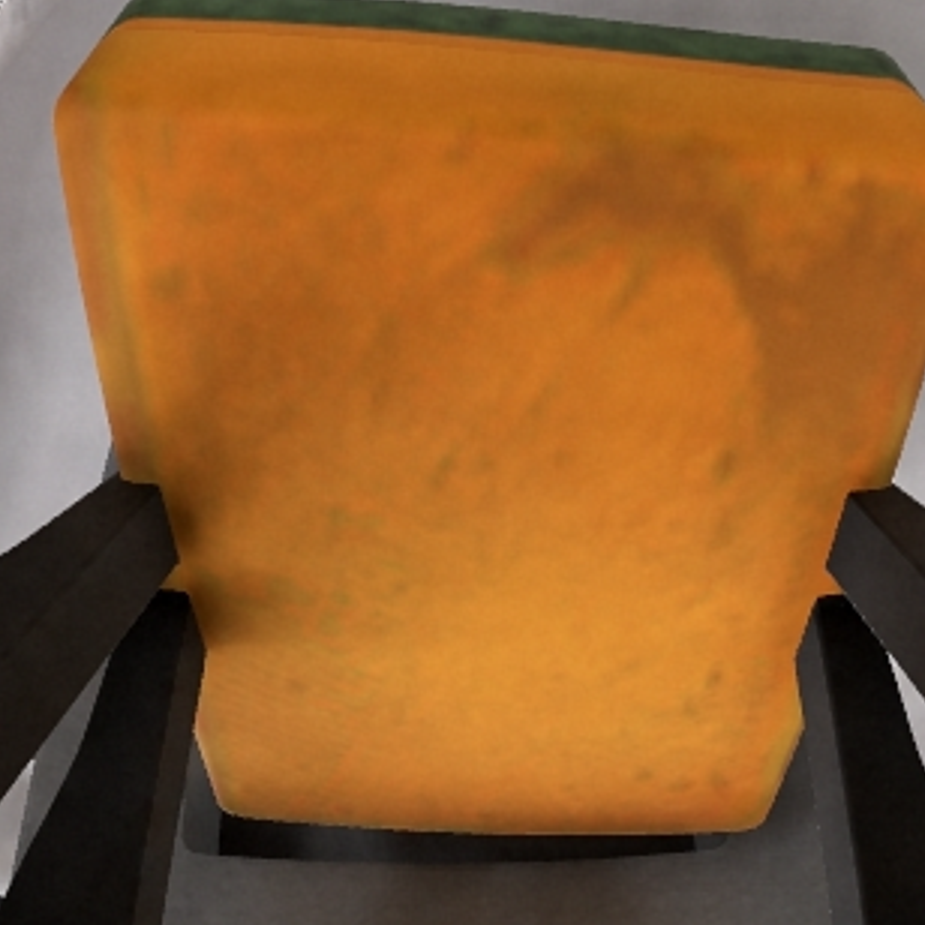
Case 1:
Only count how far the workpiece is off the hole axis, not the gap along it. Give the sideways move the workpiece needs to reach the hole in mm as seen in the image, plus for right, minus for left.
-5.4 mm

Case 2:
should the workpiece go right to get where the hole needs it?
no

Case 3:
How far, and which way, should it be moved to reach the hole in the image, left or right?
5.4 mm left

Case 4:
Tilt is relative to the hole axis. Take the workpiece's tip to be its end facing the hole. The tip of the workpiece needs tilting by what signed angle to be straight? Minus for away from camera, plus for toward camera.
-6°

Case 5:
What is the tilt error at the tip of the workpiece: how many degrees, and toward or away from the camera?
6° toward the camera

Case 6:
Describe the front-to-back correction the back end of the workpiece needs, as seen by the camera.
Leaning toward the camera

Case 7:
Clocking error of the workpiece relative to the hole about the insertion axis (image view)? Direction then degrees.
CW 2 deg
